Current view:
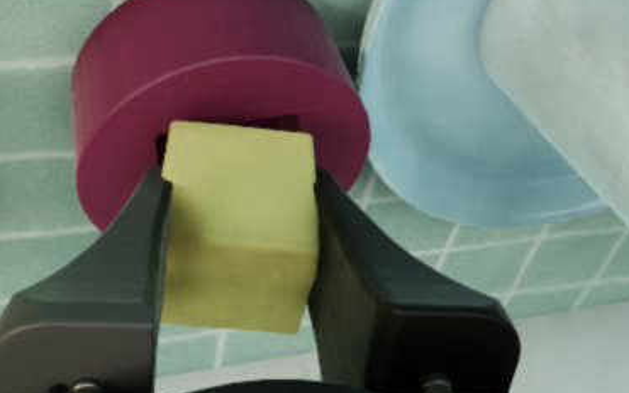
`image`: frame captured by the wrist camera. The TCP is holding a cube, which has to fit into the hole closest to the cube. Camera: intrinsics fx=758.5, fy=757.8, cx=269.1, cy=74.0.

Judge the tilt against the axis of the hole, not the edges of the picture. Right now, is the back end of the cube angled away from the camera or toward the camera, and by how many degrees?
Toward the camera, 4 degrees

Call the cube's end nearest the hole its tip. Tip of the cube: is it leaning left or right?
Right.

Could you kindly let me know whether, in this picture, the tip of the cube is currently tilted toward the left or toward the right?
The tip is tilted toward the right.

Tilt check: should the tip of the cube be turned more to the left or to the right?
left

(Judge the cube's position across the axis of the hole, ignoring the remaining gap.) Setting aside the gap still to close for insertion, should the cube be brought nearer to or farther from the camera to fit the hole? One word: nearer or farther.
farther

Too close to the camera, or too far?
Too close.

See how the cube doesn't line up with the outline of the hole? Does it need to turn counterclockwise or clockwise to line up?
counterclockwise

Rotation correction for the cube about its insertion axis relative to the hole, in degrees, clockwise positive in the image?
-5

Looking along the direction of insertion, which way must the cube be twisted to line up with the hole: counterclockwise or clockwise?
counterclockwise

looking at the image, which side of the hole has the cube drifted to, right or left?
right

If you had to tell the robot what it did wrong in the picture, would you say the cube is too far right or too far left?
I'd say it's too far right.
